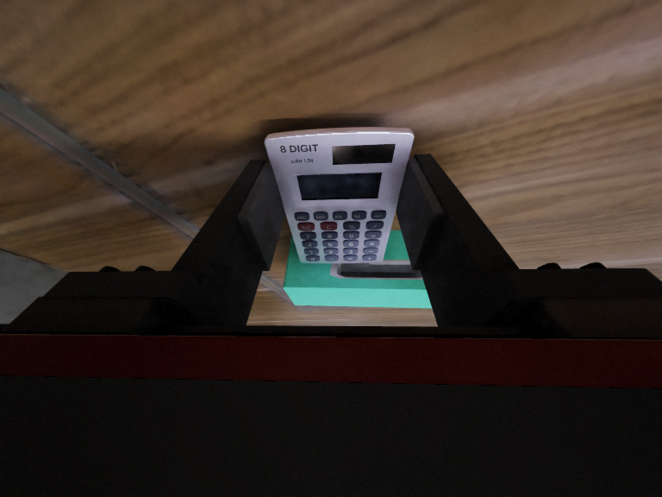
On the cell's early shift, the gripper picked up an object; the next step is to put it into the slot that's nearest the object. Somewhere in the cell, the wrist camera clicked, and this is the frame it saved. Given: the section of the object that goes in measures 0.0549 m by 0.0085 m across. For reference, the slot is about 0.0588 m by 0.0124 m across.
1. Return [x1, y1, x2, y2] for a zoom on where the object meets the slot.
[220, 70, 490, 340]
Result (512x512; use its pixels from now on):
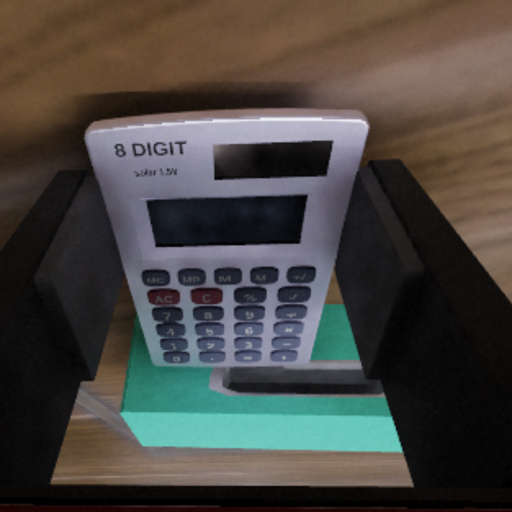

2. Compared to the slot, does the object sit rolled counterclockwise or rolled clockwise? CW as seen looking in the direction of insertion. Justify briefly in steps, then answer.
Across its leading end, its midline runs from (158, 361) to (302, 359)
Matched to the slot, that would run from (159, 359) to (302, 361)
So it's rolled about 2° counterclockwise
=> counterclockwise

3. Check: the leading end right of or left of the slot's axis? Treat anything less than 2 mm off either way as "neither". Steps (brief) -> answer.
Leading end at (230, 360), slot at (306, 377)
Gap along the axis ≈ 2.0 mm
Pushed straight in, it lands at (230, 363)
Its miss has a component of 77.3 px left
Scale that way ≈ 2.83 px/mm
Offset = 77.3 / 2.83 = 27.3 mm
=> left

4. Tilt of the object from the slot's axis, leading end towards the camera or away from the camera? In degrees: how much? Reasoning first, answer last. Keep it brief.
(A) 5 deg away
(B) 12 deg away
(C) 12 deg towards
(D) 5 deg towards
If it were straight, the object would be seen about 28° from end-on
It's seen about 33° from end-on
Its tail end leans 33 - 28 = 5° away from the camera, so its leading end points towards the camera
=> D

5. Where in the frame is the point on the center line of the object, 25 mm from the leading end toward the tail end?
(229, 316)

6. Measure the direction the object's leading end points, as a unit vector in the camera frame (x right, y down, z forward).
[0.05, 0.59, 0.81]

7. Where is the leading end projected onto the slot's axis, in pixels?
(307, 375)

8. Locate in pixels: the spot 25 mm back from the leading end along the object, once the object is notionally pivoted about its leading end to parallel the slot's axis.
(228, 322)
